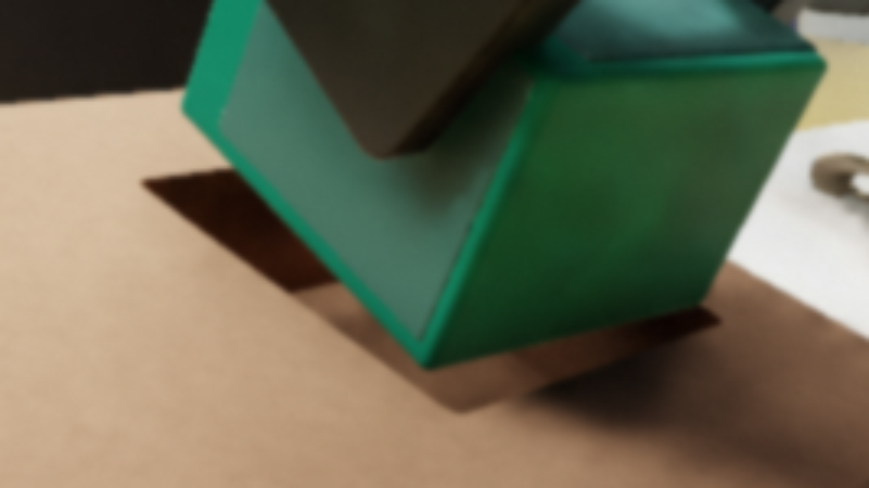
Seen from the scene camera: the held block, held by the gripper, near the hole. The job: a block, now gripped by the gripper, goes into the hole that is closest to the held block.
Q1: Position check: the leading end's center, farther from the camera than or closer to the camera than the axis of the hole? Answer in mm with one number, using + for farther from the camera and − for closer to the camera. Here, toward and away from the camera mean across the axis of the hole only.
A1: 0
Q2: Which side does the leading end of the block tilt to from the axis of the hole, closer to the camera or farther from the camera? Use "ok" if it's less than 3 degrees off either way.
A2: farther
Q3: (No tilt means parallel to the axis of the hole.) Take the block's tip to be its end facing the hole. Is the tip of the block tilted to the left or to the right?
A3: The tip is tilted to the left.
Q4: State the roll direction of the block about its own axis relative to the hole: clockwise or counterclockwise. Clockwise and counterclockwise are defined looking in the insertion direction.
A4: clockwise
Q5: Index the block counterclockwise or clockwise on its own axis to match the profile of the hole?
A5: counterclockwise
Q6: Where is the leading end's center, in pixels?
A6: (441, 211)
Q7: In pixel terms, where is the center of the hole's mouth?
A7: (437, 252)
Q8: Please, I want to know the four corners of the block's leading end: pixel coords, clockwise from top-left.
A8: (174, 110), (454, 91), (703, 309), (423, 378)
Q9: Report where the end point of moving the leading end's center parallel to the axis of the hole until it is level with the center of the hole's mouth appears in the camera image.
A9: (429, 251)
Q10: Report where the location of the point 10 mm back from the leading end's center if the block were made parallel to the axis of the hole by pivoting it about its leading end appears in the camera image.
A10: (473, 103)
